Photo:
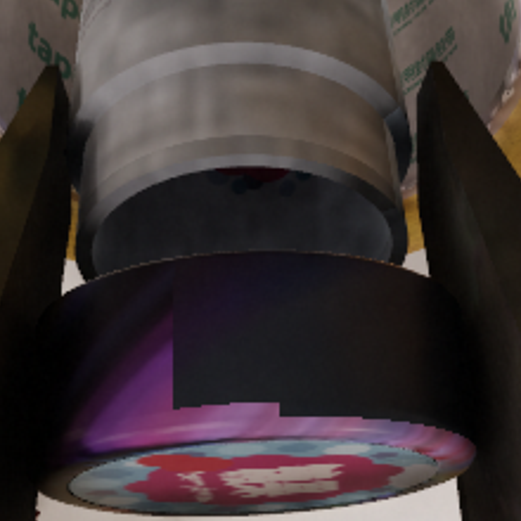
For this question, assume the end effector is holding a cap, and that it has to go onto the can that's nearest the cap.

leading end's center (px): x=252, y=331
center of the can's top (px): x=244, y=257
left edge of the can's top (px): x=74, y=264
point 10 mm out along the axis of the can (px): x=246, y=332
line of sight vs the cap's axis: 71.4°
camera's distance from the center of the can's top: 11.8 cm
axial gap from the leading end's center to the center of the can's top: 8.0 mm
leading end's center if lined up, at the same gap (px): x=246, y=316
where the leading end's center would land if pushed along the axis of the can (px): x=250, y=273
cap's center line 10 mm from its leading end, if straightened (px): x=255, y=411

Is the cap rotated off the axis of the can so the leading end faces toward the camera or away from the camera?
toward

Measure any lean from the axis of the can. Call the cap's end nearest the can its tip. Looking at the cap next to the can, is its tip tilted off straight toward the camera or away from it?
Its tip is tilted off toward the camera.

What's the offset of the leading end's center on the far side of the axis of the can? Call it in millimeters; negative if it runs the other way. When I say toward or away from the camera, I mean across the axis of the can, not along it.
3.6

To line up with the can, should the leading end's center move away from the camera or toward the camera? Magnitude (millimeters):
3.6 mm toward

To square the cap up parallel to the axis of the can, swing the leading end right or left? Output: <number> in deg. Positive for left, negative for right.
0.4

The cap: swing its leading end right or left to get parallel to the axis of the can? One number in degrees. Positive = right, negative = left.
-0.4
